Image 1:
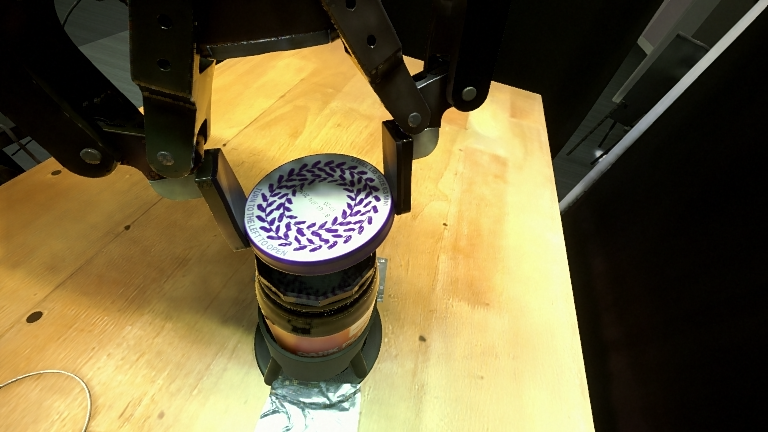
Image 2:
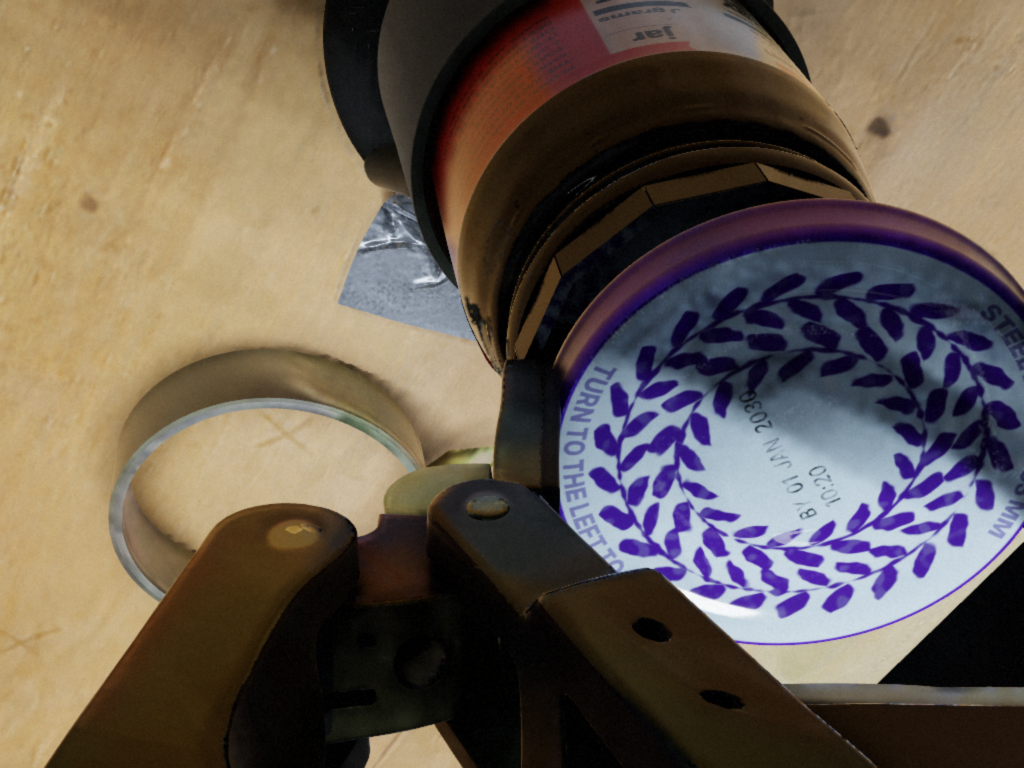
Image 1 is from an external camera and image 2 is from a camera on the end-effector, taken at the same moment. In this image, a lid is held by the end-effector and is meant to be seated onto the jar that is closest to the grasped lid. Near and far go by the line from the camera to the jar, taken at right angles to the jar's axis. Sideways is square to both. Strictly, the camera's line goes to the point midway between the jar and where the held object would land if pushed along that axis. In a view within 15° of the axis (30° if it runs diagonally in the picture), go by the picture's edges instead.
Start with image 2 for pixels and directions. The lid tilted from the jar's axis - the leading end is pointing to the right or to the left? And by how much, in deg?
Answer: Right, 7 degrees
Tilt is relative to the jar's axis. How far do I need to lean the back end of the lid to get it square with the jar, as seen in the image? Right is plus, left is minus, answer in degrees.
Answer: 7°
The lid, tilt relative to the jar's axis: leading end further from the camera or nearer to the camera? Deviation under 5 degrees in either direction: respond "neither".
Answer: Further
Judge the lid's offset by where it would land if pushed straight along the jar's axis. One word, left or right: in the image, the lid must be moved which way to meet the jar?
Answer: left
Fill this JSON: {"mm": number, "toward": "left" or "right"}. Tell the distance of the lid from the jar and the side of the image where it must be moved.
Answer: {"mm": 4.6, "toward": "left"}
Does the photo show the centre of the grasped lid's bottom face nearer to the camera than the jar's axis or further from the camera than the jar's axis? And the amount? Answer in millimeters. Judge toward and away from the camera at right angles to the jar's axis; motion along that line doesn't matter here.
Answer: Nearer, 2.2 mm
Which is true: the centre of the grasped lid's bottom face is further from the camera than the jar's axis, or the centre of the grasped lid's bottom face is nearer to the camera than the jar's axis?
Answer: Nearer
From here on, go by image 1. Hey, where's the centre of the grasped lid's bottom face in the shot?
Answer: (322, 210)
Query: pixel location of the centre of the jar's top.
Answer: (318, 243)
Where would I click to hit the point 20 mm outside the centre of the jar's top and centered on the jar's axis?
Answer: (316, 218)
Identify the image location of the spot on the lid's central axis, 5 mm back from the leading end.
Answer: (320, 203)
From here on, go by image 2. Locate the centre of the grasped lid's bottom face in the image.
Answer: (791, 428)
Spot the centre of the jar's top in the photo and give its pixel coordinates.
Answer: (722, 368)
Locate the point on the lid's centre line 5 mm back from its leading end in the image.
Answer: (798, 450)
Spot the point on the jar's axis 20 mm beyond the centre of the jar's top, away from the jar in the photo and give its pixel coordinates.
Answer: (765, 452)
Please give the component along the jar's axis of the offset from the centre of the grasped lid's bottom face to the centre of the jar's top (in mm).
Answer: 20.3 mm
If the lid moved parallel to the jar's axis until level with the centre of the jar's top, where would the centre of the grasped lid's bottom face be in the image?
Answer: (745, 343)
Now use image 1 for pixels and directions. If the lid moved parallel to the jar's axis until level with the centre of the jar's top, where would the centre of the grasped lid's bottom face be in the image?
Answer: (323, 236)
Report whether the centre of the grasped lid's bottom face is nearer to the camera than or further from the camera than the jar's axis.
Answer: Further
